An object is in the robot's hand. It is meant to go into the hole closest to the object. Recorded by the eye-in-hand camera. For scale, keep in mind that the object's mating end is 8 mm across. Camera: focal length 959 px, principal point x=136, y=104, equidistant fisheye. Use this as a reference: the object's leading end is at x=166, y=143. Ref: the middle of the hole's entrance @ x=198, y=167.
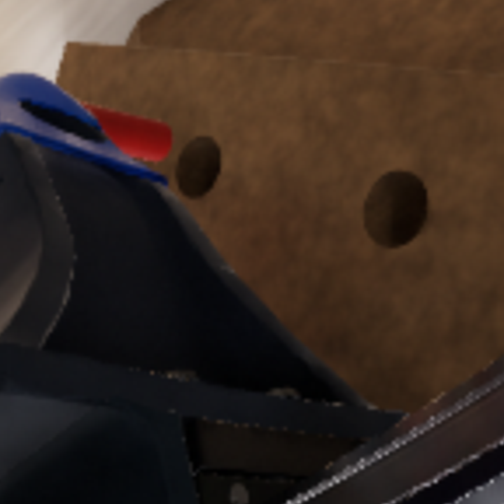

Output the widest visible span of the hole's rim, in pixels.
65
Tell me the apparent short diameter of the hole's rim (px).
43
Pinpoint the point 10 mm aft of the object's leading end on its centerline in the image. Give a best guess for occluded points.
x=128, y=134
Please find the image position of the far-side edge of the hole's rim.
x=178, y=160
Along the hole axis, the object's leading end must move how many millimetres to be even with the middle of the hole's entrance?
7.7 mm
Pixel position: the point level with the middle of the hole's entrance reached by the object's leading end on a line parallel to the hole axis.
x=194, y=152
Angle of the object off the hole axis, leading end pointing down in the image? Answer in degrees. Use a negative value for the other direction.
-4
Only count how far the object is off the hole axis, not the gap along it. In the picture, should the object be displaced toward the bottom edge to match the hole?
Yes
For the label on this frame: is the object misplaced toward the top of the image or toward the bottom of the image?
Top
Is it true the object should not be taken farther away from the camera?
Yes
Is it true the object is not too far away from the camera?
No
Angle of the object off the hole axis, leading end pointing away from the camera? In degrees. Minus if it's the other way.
+1
